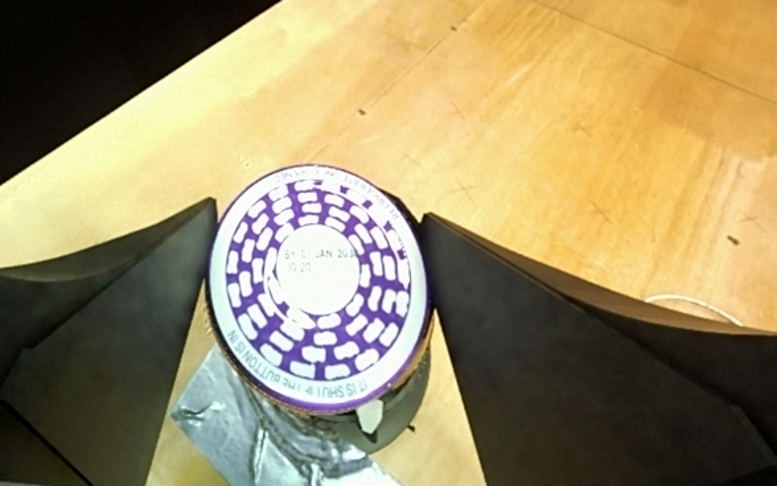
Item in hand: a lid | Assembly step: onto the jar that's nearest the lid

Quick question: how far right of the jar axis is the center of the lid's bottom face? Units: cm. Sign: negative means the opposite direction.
-1.01
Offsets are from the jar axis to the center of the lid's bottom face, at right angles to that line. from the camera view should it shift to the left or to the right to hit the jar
to the right
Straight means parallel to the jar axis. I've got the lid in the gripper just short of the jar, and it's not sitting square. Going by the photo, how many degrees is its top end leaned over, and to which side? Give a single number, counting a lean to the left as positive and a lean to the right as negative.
-6°
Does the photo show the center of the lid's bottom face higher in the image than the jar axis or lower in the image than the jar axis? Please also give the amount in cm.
lower, 0.52 cm
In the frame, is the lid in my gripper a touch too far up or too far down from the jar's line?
down
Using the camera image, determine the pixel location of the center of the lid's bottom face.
[315, 272]
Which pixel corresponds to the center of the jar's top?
[344, 261]
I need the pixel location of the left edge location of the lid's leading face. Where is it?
[205, 271]
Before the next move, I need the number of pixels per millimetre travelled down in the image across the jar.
3.2
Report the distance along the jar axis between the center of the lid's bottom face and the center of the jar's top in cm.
0.74 cm
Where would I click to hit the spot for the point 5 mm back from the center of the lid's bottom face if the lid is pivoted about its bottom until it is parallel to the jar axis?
[315, 268]
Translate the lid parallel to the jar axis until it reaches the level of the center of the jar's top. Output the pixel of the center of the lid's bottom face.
[315, 278]
